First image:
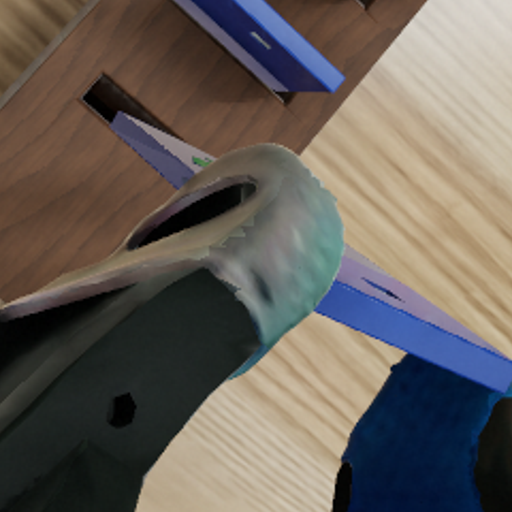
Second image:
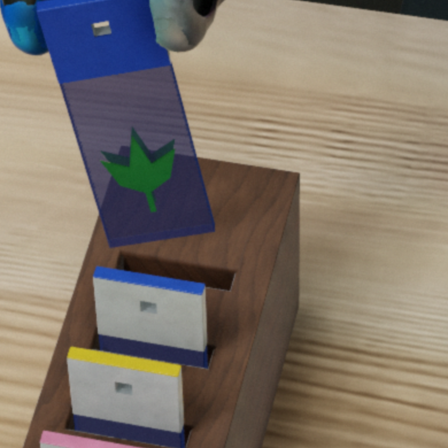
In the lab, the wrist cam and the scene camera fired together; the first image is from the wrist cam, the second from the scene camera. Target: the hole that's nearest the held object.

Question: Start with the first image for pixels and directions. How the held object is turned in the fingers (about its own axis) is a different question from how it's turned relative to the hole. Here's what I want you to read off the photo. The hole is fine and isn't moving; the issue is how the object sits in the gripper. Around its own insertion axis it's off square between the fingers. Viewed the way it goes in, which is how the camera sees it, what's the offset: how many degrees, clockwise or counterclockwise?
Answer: 15 degrees counterclockwise
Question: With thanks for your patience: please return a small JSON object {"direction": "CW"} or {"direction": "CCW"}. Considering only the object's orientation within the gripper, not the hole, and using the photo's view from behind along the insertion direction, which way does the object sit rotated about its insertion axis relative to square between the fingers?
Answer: {"direction": "CCW"}
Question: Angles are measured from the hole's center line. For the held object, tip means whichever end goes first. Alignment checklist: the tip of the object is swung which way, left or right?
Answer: left
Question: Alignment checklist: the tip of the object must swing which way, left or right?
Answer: right
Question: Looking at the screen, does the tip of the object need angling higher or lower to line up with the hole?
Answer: Lower
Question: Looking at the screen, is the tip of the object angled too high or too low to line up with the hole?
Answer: Too high
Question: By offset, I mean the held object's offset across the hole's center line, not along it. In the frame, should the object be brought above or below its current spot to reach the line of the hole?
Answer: Above
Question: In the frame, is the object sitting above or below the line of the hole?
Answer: Below
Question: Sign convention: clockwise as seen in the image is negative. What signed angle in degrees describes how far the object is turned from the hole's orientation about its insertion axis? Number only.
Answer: 15
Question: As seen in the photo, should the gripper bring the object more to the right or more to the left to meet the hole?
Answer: It should bring it more to the left.
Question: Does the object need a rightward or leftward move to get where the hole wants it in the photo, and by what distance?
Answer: Leftward, 2.6 mm
